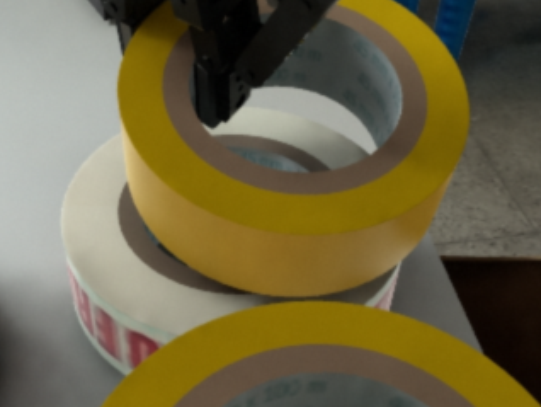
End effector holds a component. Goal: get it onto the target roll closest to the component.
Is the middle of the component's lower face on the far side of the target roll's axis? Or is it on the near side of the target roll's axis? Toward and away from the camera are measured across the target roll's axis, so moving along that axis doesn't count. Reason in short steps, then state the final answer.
Bottom at (285, 157), target roll at (236, 205)
Gap along the axis ≈ 16.0 mm
Pushed straight on, it lands at (283, 187)
Its miss has a component of 21.3 px to the far side
Scale that way ≈ 1.61 px/mm
Offset = 21.3 / 1.61 = 13.2 mm
Answer: Far side
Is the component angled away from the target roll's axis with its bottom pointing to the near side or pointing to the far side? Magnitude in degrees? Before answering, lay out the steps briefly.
If it were straight, the component would be seen about 51° from end-on
It's seen about 39° from end-on
Its rear end leans 51 - 39 = 12° to the near side, so its bottom points to the far side
Answer: 12° to the far side
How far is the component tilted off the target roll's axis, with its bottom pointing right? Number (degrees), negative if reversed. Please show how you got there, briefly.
Bottom at (285, 157)
30 mm back along its center line: (293, 108)
If it were straight, that would be at (291, 96)
The difference has a component of 2.5 px right
At about 2.64 px/mm, that's 2.5 / 2.64 = 0.9 mm
Its rear end leans asin(0.9 / 30) = 2° that way, so its bottom points left
Answer: -2
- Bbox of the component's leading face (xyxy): [125, 45, 440, 296]
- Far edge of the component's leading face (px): (291, 46)
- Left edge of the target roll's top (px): (63, 194)
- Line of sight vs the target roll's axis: 48°
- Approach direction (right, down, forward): [-0.07, 0.71, 0.70]
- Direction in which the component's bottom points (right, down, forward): [-0.10, 0.54, 0.84]
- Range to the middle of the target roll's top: 32.6 cm
